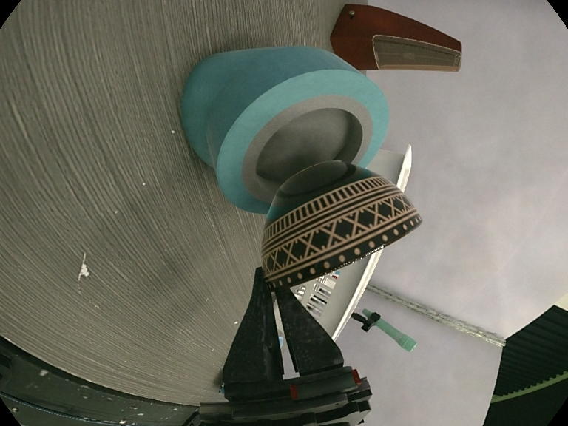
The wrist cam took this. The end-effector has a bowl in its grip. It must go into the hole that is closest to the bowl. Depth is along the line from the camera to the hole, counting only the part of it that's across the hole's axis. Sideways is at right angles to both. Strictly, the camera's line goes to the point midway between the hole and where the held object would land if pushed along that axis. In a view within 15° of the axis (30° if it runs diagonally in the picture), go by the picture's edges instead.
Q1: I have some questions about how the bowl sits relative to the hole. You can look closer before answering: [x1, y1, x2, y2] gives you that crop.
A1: [160, 90, 420, 350]
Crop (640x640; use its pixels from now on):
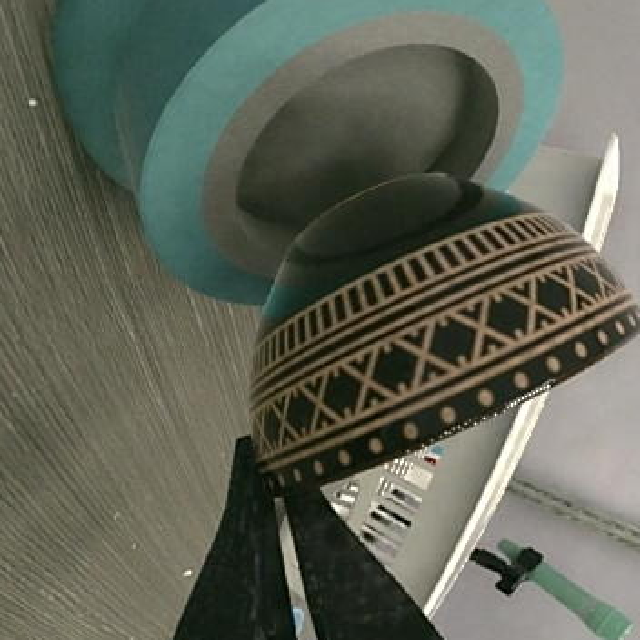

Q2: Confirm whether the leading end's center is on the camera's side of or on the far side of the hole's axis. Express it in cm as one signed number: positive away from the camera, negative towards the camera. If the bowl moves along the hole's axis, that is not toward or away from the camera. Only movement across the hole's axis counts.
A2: 1.00

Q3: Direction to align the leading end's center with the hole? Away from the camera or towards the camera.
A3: towards

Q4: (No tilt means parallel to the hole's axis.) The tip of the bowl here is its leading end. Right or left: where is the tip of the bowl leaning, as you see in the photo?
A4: right

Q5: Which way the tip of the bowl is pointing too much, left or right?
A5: It points too much to the right.

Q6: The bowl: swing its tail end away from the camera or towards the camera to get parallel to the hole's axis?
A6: towards

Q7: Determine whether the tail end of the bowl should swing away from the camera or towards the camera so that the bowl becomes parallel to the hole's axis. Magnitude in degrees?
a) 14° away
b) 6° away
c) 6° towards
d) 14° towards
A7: d

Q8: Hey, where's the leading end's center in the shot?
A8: [371, 221]

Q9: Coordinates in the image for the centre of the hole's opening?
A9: [376, 167]

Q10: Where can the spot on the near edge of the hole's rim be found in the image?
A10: [321, 74]

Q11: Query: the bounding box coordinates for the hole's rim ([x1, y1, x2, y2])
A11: [235, 44, 498, 261]

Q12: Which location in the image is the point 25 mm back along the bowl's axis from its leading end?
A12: [408, 298]

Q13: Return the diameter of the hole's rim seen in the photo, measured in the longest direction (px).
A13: 291 px

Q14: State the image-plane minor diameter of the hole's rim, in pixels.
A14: 179 px

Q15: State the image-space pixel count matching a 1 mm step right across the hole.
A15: 3.5

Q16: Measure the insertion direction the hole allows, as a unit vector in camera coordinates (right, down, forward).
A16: [-0.37, -0.80, 0.47]

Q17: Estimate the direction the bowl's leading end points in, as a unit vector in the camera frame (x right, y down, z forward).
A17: [-0.38, -0.90, 0.23]

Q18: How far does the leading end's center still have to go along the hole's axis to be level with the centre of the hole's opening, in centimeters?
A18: 0.82 cm

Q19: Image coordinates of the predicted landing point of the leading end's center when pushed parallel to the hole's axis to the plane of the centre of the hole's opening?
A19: [359, 201]
